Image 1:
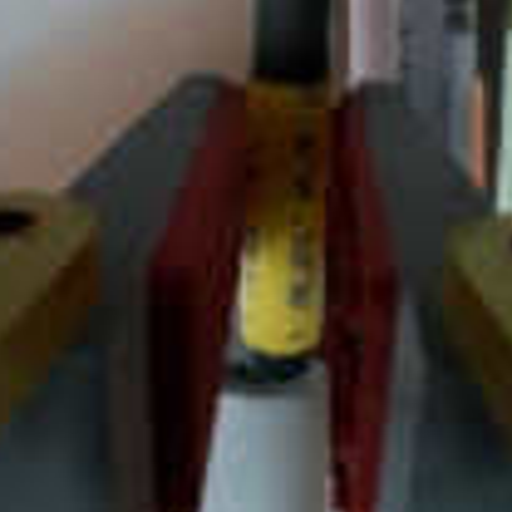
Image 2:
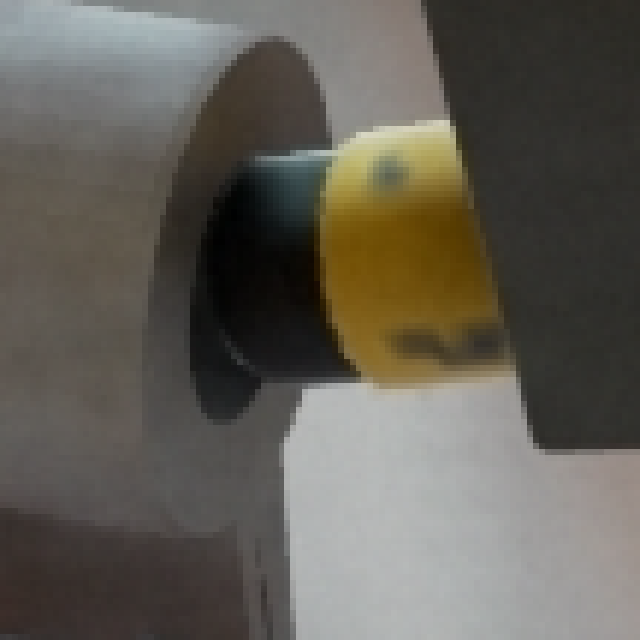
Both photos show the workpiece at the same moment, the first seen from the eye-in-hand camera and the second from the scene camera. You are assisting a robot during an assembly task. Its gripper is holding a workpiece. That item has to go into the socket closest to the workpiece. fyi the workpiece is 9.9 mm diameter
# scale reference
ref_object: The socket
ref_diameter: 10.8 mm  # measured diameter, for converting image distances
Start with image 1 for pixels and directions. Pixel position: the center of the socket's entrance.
(262, 372)
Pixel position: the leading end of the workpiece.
(279, 368)
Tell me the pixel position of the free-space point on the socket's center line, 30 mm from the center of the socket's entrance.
(270, 152)
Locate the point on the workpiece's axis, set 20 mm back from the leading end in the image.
(284, 234)
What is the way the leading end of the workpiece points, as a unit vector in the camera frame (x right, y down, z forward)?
[-0.04, 0.90, 0.43]
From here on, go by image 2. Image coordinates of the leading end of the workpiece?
(249, 277)
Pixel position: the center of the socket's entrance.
(242, 286)
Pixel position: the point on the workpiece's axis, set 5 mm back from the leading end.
(365, 263)
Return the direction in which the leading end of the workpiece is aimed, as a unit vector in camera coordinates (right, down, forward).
[-0.94, 0.13, 0.33]
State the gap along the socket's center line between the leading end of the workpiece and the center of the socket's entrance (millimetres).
1.3
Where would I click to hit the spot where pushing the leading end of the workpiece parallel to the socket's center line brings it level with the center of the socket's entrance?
(218, 272)
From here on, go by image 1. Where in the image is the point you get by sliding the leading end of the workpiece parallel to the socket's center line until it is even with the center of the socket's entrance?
(278, 377)
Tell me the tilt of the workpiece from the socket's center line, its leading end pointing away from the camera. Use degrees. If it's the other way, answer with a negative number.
16
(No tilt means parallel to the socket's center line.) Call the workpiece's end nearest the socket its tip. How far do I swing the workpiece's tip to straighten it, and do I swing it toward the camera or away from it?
16°, toward the camera
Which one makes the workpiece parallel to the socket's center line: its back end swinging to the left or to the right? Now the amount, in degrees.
0°
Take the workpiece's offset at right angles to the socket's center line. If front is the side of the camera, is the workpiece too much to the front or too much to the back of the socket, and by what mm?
Too much to the front, 1.8 mm.
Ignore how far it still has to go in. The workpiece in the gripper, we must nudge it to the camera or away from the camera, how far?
Away from the camera, 1.8 mm.
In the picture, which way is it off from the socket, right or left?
right
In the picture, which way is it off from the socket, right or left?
right
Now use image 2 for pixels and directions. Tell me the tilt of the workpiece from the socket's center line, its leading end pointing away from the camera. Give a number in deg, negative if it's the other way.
8
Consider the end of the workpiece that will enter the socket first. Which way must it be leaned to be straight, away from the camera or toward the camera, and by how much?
Toward the camera, 8°
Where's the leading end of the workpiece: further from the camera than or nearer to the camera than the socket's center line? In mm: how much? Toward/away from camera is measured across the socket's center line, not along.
2.9 mm nearer
